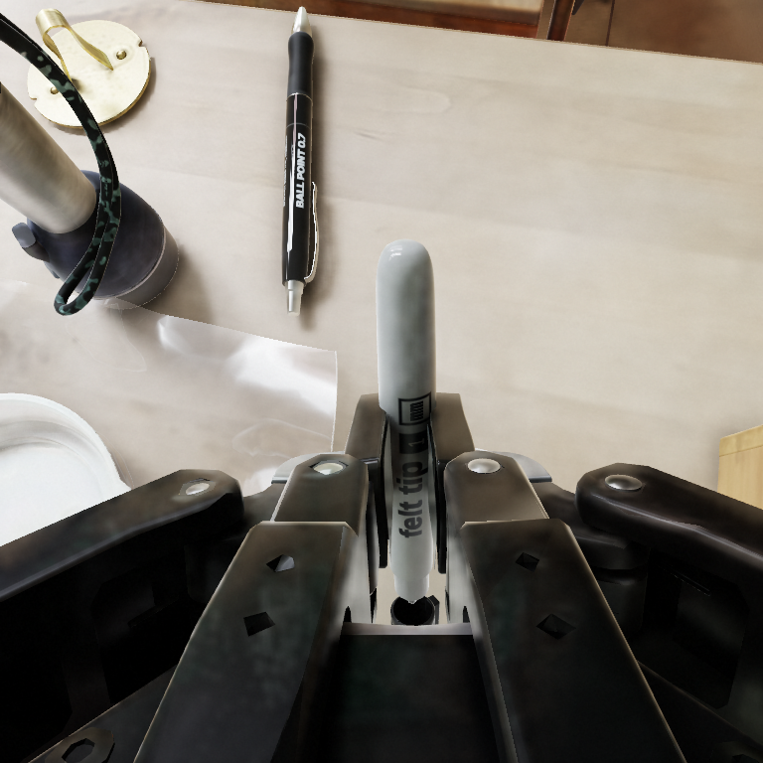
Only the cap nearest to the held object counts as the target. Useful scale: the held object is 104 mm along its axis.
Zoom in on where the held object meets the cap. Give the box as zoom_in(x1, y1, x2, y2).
zoom_in(300, 500, 460, 660)
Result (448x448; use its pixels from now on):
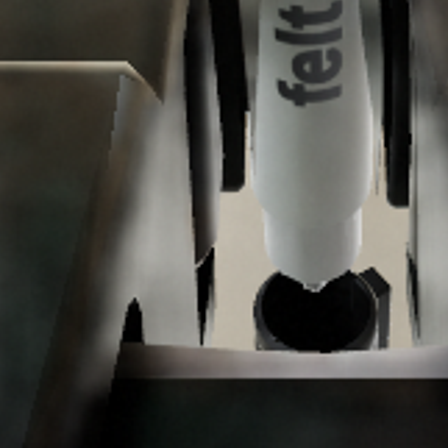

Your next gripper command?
Tilt the held object's back end 7° away from the camera, pivoting on its leading end. Then slide it straight in.
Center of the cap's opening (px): [315, 306]
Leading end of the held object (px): [313, 284]
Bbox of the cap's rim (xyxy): [261, 262, 370, 353]
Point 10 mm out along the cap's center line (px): [315, 235]
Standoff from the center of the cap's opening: 3.2 mm
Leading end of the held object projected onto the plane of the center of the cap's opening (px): [314, 306]
